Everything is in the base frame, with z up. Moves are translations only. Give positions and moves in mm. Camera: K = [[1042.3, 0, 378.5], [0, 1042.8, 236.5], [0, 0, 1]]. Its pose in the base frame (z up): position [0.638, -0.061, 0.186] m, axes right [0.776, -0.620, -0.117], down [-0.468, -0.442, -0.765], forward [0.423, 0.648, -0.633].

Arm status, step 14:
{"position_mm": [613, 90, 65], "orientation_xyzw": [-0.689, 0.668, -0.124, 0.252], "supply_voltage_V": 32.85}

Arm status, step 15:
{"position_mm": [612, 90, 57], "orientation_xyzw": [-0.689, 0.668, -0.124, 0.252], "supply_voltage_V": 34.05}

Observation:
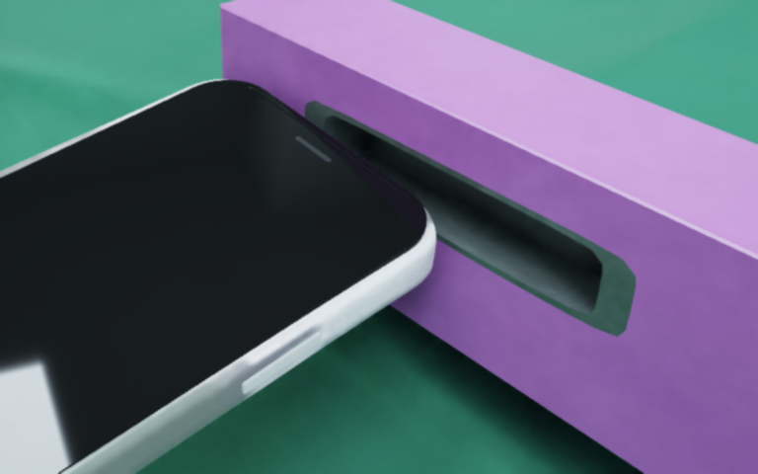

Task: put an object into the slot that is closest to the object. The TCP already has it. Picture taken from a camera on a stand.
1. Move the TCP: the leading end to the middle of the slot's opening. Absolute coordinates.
[616, 60, 57]
